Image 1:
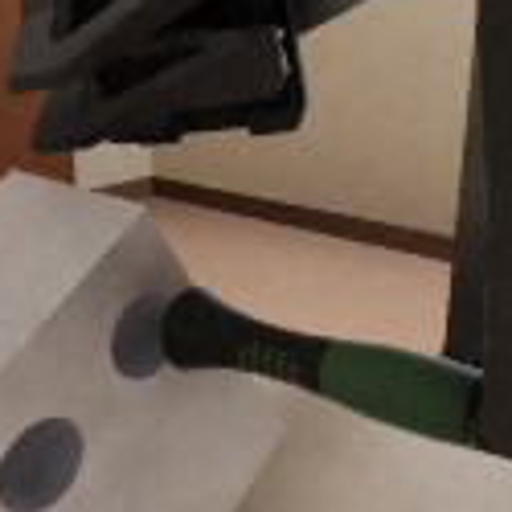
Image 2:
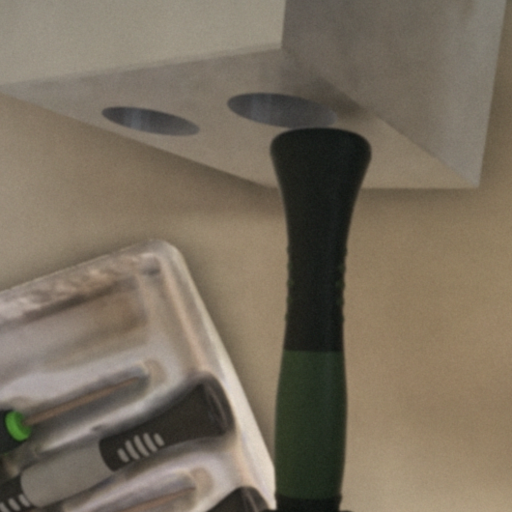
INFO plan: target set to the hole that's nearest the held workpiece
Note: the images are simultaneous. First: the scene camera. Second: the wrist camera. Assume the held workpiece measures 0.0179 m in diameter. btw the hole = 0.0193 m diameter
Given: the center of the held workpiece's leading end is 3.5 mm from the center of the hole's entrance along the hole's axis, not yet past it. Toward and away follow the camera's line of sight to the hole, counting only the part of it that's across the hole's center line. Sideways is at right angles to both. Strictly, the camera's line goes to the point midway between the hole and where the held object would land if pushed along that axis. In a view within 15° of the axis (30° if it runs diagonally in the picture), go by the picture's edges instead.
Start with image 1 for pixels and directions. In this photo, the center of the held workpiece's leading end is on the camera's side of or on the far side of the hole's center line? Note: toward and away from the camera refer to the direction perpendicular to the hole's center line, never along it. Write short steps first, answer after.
Image 1: leading end at (183, 325), hole at (147, 335)
Image 2: leading end at (321, 136), hole at (282, 112)
Let g be the gap along the axis, d the offset away from image 1's camera, and s the offset downward in image 1
s ≈ -4.8 mm
In image 1 it looks 6.1 mm out along the axis: 0.72 g + 0.69 d + 0.01 s = 6.1
In image 2 it looks 7.0 mm across the axis (right is positive): 0.85 d - 0.53 s = 7.0
Solving: g = 3.5 mm, d = 5.2 mm
So: Far side
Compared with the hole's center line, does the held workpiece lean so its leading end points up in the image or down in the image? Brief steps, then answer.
Leading end at (183, 325)
50 mm back along its center line: (401, 388)
If it were straight, that would be at (390, 412)
The difference has a component of 26.6 px up in the image
At about 6.0 px/mm, that's 26.6 / 6.0 = 4.4 mm
Its rear end leans asin(4.4 / 50) = 5° that way, so its leading end points down in the image
So: Down
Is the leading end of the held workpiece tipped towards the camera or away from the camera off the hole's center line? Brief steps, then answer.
If it were straight, the held workpiece would be seen about 49° from end-on
It's seen about 50° from end-on
Its rear end leans 50 - 49 = 1° away from the camera, so its leading end points towards the camera
So: Towards
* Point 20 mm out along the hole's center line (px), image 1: (216, 366)
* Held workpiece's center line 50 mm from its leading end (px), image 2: (311, 420)
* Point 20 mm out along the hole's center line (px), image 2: (271, 229)
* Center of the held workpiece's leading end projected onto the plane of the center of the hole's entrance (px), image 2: (323, 115)
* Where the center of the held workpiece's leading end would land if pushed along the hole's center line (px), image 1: (172, 321)
